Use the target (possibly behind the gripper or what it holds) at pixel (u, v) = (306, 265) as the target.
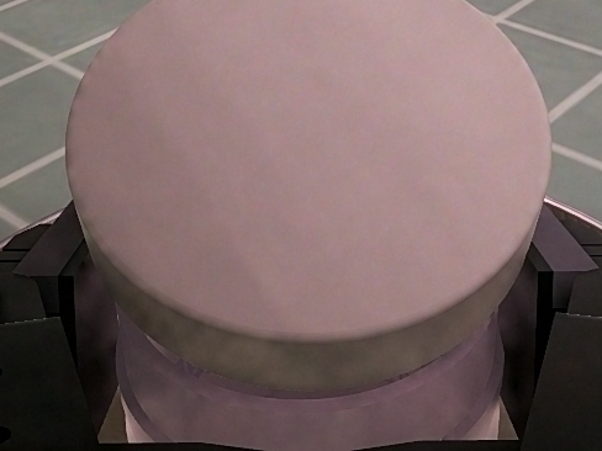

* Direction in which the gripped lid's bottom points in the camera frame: [0.00, 0.64, 0.77]

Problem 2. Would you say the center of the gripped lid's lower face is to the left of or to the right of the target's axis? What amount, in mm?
0.5 mm right
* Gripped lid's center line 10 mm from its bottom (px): (308, 125)
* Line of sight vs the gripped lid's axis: 35°

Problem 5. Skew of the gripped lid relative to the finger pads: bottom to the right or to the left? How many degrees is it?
0°
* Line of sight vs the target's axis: 51°

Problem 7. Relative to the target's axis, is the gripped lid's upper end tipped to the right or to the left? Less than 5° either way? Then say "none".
none
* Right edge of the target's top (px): (498, 259)
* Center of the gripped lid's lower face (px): (308, 178)

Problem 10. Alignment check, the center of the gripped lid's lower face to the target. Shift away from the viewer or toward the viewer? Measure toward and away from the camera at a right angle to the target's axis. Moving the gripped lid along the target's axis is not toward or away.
Toward

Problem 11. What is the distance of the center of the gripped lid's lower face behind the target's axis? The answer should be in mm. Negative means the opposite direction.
+4.2

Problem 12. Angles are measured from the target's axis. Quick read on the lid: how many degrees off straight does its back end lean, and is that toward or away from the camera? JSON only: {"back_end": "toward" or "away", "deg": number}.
{"back_end": "toward", "deg": 21}

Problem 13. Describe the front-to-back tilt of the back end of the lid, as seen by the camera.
Leaning toward the camera
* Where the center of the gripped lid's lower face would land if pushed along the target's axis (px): (310, 242)
